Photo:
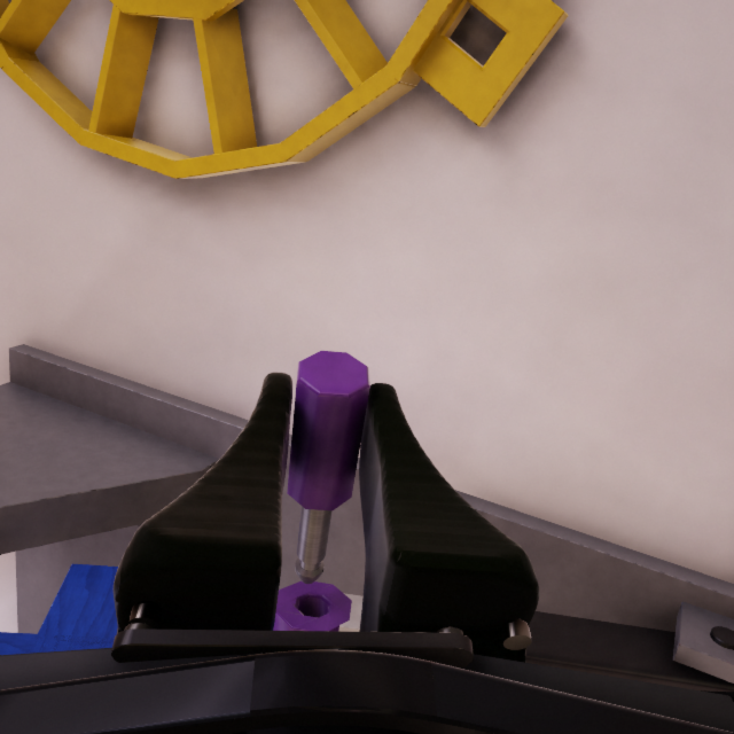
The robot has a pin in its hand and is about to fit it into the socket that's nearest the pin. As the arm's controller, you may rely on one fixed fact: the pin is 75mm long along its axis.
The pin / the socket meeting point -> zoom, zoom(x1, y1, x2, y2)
zoom(200, 450, 380, 630)
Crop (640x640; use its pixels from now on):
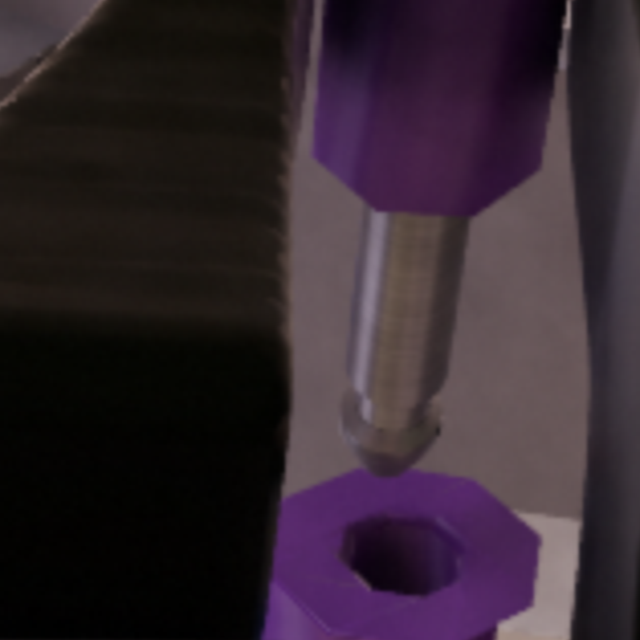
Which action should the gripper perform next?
Tilt the pin's back end 19.5° away from the camera, pivoting on its leading end. Shift the pin 2.5 mm right and 0.7 mm toward the camera. Then guide it straight in.
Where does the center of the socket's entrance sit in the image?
[405, 553]
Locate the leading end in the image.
[385, 457]
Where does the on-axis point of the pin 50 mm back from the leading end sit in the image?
[442, 10]
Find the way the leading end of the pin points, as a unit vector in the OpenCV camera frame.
[-0.13, 0.78, 0.61]
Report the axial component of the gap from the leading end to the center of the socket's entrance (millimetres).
8.3 mm
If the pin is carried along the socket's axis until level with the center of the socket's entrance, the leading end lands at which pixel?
[375, 545]
